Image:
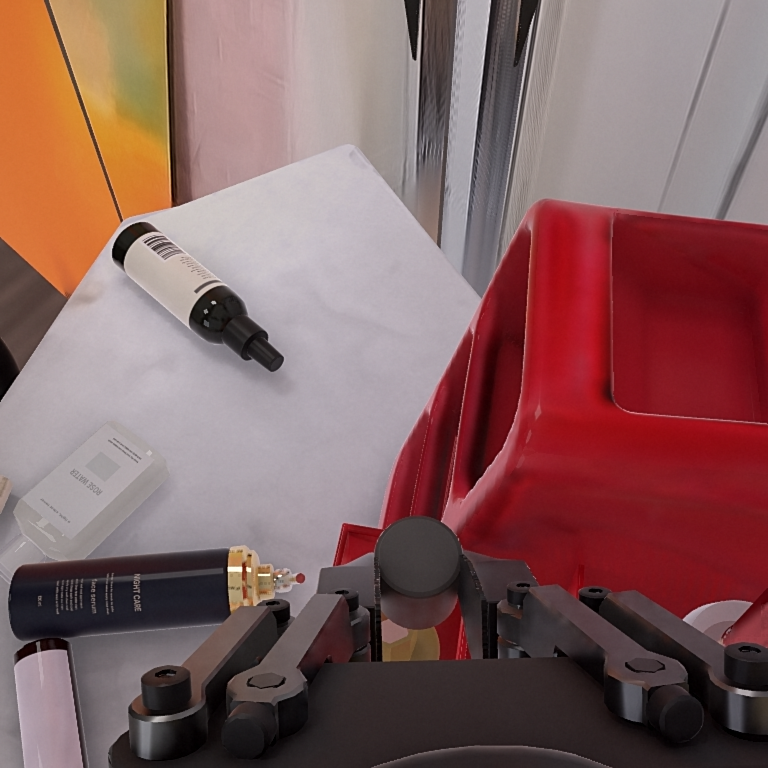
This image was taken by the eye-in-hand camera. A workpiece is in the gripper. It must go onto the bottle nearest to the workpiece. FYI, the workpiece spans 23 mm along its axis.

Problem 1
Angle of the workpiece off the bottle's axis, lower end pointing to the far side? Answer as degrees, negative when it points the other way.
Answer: 0
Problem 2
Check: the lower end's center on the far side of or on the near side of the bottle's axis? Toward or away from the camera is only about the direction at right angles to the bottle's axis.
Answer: Near side
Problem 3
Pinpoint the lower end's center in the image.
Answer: (416, 590)
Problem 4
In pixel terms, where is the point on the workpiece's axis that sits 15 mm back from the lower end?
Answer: (417, 567)
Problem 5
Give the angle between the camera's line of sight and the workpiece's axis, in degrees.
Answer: 22°
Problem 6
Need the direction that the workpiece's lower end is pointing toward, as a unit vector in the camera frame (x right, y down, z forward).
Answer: [0.01, 0.58, 0.82]
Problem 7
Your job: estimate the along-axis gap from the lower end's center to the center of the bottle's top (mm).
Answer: 34.7 mm
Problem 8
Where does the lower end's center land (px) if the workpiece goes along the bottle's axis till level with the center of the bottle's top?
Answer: (413, 635)
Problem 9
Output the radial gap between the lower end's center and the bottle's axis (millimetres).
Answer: 8.7 mm
